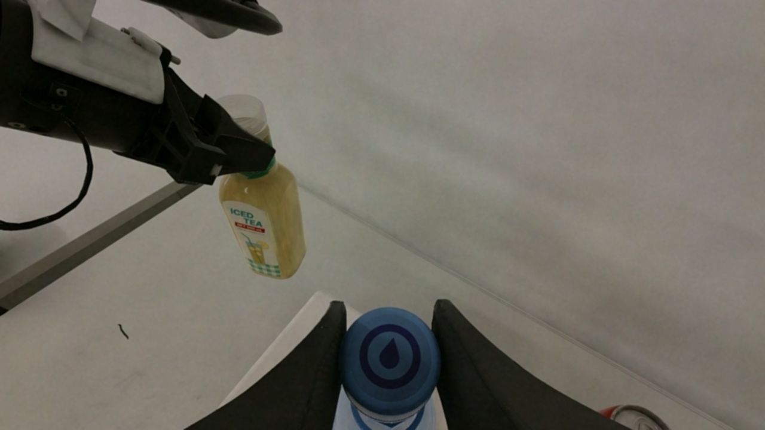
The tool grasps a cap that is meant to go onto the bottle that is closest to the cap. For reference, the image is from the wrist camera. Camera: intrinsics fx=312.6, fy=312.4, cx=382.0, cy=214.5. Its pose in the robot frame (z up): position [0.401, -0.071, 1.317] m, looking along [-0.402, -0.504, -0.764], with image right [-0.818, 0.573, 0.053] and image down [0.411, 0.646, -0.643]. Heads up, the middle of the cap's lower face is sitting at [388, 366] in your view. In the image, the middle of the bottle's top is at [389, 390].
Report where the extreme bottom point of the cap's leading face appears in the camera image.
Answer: [389, 423]
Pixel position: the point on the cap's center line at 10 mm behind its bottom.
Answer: [389, 357]
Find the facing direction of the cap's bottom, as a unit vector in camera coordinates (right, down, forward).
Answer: [-0.02, 0.63, 0.77]
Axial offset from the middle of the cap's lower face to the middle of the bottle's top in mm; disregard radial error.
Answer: Unclear from nearly end-on: roughly 26 to 42 mm. A look from the side would help.
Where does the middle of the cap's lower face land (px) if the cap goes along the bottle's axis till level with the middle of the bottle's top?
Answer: [382, 388]
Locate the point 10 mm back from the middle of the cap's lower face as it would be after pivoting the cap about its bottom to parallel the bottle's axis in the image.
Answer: [390, 357]
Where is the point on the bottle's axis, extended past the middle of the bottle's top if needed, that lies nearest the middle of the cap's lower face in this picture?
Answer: [396, 369]
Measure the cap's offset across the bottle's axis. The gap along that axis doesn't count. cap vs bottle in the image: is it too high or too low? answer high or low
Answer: high
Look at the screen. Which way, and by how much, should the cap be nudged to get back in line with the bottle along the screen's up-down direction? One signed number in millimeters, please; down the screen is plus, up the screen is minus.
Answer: +0.9 mm
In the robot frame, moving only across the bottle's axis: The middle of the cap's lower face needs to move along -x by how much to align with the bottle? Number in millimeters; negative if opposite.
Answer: +1.8
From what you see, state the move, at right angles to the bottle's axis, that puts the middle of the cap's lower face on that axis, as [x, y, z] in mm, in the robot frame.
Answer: [-1.8, 2.3, 0.0]
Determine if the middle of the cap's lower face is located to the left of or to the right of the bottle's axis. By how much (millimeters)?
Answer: left, 2.8 mm
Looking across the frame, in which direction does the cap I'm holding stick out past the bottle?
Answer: To the left.
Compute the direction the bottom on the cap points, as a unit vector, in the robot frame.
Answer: [-0.03, 0.01, -1.00]
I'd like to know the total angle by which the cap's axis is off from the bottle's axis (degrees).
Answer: 2°
